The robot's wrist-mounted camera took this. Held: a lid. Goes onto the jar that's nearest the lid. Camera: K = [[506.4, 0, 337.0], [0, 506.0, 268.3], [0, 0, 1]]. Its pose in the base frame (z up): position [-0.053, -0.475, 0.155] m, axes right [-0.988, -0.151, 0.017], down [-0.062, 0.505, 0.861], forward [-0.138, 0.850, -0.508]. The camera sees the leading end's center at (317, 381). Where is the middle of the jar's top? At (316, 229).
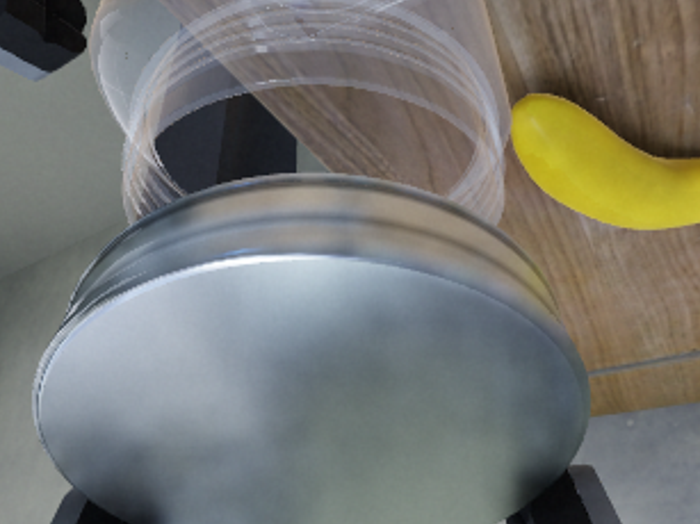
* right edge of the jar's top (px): (497, 230)
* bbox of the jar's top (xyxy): [122, 77, 506, 309]
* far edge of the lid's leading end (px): (316, 495)
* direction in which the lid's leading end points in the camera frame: [-0.02, -0.64, 0.77]
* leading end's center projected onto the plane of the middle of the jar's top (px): (317, 231)
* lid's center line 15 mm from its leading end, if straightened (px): (317, 471)
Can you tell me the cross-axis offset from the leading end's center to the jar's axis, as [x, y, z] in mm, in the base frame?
[0.4, -0.7, 0.0]
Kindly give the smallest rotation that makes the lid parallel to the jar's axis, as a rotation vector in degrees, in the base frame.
[-20, -3, 0]
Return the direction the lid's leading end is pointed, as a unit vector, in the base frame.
[-0.05, 0.34, -0.94]
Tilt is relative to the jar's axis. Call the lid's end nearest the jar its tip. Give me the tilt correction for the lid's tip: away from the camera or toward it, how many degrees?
Toward the camera, 19.9°
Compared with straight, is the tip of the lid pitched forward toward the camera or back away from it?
The tip is pitched back away from the camera.
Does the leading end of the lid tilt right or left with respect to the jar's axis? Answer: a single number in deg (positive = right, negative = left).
+0.6
